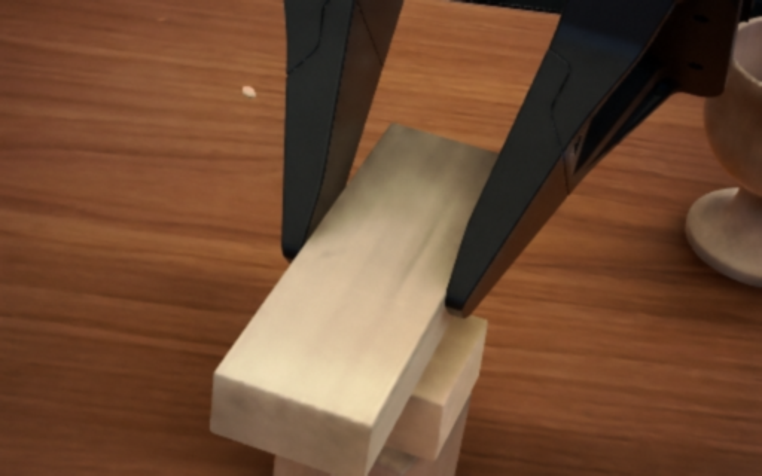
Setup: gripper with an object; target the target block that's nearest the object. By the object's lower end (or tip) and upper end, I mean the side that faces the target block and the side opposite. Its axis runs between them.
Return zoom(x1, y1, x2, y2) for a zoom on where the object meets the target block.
zoom(150, 86, 540, 476)
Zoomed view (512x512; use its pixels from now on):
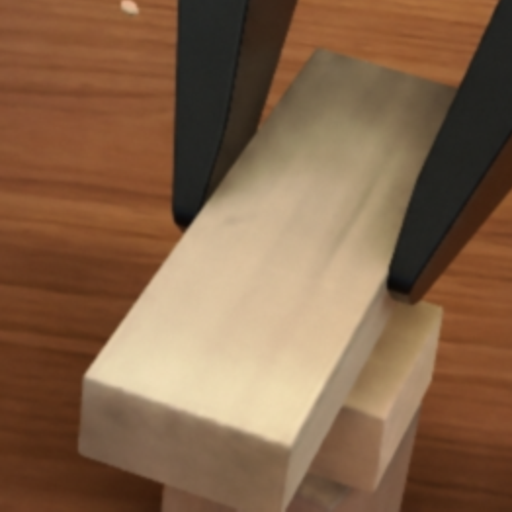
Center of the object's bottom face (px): (294, 297)
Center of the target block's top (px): (324, 330)
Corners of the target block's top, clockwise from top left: (269, 247), (448, 305), (385, 421), (195, 356)
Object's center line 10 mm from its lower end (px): (301, 244)
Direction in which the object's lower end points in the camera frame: [-0.11, 0.79, 0.60]
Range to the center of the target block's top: 31.4 cm
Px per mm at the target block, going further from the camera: 4.3
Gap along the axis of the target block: 4.0 mm
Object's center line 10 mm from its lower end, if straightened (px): (301, 244)
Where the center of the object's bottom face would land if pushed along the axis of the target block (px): (291, 317)
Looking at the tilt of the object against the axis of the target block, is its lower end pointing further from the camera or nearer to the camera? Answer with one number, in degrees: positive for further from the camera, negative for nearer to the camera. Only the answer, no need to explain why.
0
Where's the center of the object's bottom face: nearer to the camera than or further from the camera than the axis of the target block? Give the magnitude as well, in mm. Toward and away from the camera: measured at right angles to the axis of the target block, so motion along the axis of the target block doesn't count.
Further, 1.8 mm
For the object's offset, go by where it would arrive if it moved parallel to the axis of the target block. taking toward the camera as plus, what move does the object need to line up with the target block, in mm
+1.8 mm
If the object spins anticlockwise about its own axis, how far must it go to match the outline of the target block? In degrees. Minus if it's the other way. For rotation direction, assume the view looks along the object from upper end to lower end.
-1
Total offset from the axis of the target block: 5.5 mm
